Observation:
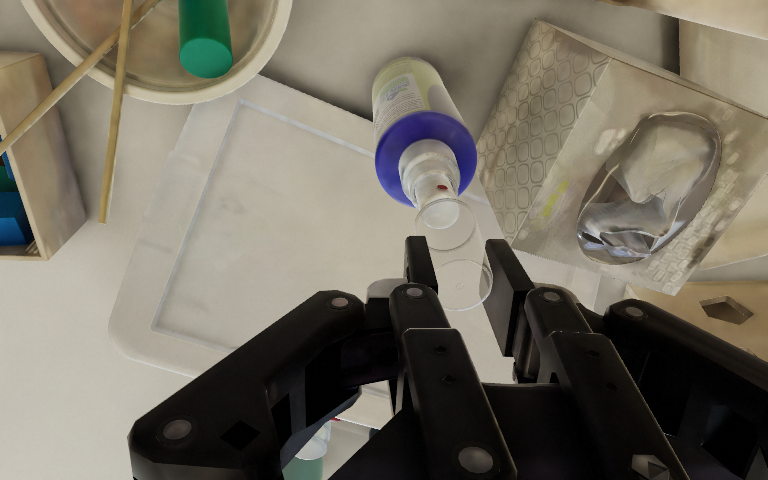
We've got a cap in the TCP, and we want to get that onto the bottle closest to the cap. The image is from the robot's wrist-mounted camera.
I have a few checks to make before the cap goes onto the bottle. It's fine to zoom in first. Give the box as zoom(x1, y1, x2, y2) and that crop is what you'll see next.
zoom(340, 150, 540, 350)
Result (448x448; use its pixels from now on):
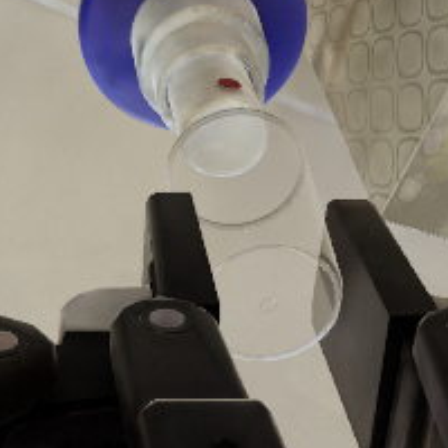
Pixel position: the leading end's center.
[235, 169]
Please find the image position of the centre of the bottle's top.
[225, 140]
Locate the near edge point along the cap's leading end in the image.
[219, 110]
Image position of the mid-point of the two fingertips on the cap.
[253, 249]
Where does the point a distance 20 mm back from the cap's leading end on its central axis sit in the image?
[251, 237]
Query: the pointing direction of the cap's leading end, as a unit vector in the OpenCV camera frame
[-0.02, -0.53, 0.85]
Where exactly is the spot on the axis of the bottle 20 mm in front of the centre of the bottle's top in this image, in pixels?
[240, 195]
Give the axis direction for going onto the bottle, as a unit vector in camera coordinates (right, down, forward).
[-0.03, -0.50, 0.86]
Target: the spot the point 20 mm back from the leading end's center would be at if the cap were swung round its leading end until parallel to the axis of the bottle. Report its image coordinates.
[253, 233]
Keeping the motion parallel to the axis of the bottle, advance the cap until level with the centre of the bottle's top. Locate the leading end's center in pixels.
[222, 121]
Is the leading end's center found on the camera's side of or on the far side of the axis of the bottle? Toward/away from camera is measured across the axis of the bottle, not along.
Camera's side
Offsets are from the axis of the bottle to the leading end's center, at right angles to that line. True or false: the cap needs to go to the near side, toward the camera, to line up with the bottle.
False
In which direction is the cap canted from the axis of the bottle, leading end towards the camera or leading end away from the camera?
Towards
